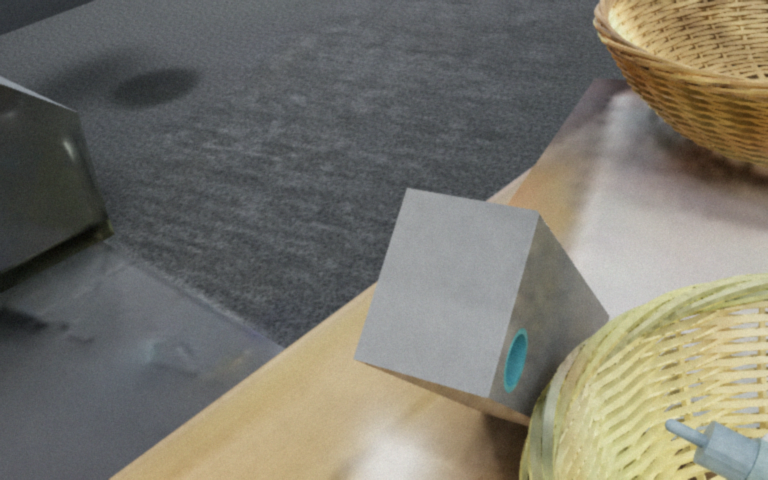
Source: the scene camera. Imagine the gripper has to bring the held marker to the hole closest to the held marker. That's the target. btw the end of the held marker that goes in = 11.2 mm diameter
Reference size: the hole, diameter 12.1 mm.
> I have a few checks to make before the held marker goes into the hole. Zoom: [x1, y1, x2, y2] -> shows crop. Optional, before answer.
[408, 120, 768, 480]
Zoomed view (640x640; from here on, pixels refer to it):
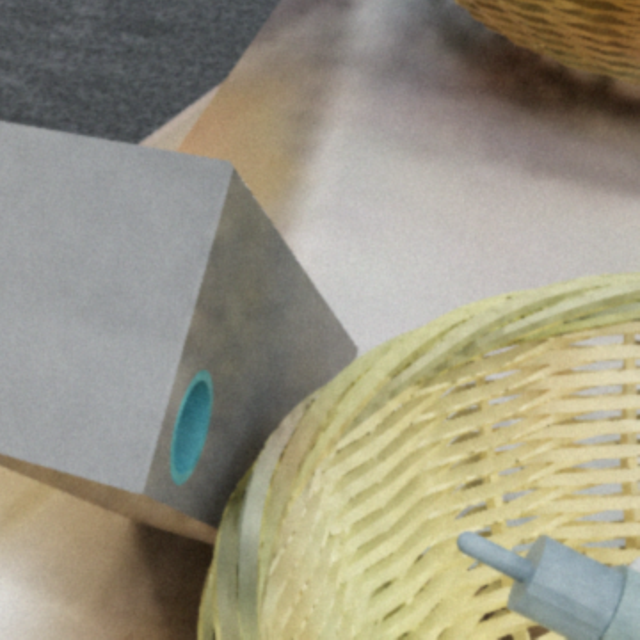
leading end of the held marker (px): x=457, y=537
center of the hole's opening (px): x=192, y=427
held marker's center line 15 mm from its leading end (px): x=586, y=602
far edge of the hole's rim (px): x=204, y=431
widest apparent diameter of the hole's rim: 96 px
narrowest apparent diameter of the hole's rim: 27 px
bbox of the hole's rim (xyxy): [174, 380, 209, 474]
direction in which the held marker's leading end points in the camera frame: [-0.87, -0.43, 0.24]
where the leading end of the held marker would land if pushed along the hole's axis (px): x=176, y=459

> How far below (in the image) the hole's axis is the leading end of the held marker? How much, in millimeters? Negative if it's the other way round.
4.4

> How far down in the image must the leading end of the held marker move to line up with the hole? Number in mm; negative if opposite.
-4.4

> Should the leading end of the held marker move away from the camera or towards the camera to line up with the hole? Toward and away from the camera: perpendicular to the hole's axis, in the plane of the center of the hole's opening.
away

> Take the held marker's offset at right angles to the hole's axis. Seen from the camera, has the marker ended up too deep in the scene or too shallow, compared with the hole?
Too shallow

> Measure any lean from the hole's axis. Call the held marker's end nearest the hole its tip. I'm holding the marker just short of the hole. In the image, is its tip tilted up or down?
Up

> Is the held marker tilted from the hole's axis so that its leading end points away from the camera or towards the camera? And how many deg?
towards, 14 deg
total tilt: 19 deg
